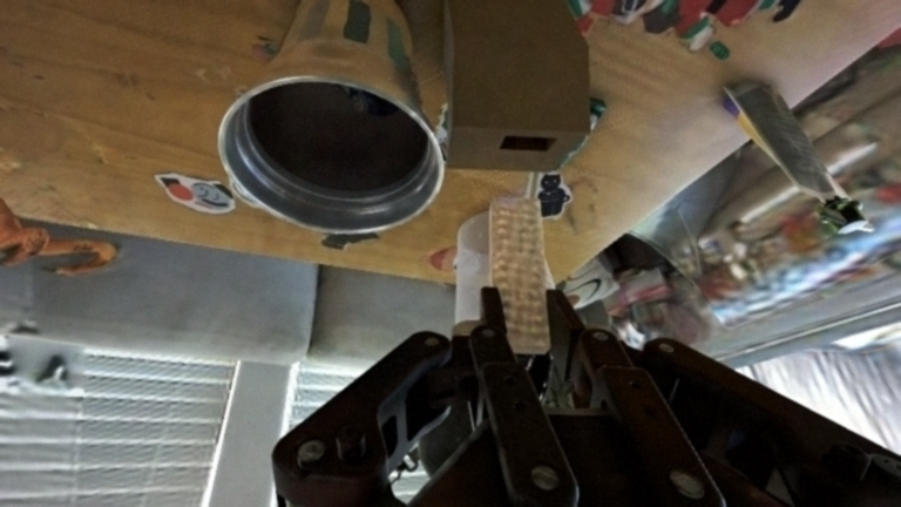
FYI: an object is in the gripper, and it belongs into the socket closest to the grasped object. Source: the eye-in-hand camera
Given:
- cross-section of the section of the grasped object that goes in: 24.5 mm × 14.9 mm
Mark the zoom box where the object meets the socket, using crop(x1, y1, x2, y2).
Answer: crop(400, 130, 710, 440)
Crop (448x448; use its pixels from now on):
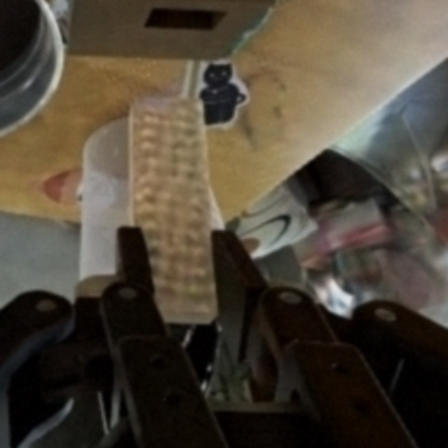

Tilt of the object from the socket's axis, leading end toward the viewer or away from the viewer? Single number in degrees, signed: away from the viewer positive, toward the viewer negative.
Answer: 20

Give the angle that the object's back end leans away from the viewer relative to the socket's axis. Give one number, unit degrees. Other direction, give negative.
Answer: -20

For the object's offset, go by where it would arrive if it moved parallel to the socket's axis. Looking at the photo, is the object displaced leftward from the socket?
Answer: Yes

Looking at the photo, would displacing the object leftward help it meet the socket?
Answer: No

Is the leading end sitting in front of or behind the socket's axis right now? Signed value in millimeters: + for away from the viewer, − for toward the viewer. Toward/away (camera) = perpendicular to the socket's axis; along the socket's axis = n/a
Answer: 0.5

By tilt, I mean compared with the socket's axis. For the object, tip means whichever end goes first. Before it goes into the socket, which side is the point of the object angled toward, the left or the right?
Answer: It's angled toward the left.

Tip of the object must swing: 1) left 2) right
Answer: 2

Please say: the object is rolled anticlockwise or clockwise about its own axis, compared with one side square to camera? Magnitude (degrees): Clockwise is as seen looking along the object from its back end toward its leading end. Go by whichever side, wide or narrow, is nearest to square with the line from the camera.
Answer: 9° clockwise

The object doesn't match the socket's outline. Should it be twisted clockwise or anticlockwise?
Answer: clockwise

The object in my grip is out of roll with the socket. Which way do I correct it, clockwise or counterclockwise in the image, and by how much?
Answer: Clockwise, by 5°.

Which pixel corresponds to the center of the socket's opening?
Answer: [184, 19]

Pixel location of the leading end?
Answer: [164, 108]

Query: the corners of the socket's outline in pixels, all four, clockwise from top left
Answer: [152, 8], [228, 11], [213, 30], [143, 27]

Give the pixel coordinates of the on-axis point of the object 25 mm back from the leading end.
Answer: [167, 170]

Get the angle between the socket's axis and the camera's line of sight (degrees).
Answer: 67

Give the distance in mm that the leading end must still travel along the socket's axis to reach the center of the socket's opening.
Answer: 32.8 mm
